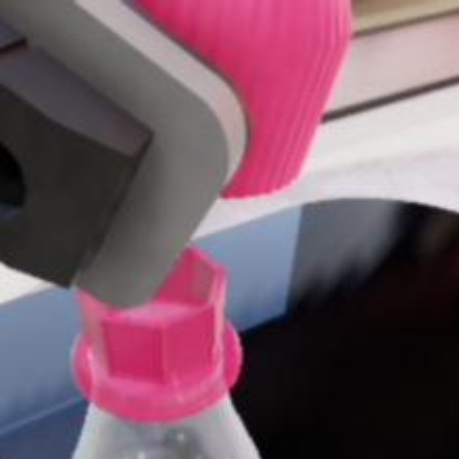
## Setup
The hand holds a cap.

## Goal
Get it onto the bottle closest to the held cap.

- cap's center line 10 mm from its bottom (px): [192, 26]
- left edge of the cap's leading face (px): [39, 107]
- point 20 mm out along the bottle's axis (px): [142, 155]

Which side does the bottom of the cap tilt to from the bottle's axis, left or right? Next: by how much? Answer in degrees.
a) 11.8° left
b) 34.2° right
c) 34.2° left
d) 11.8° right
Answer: a

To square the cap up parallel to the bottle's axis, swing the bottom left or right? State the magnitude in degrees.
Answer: 11.8° right
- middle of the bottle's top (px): [150, 279]

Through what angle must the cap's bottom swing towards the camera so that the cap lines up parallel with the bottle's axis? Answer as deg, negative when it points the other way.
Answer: 1.3

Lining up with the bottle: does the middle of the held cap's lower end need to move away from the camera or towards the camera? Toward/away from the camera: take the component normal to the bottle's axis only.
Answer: away

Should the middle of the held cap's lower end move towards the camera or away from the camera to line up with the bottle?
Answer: away
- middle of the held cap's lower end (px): [174, 130]
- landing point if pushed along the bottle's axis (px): [178, 313]
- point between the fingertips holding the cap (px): [194, 123]
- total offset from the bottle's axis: 10.2 mm
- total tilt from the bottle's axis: 11.8°
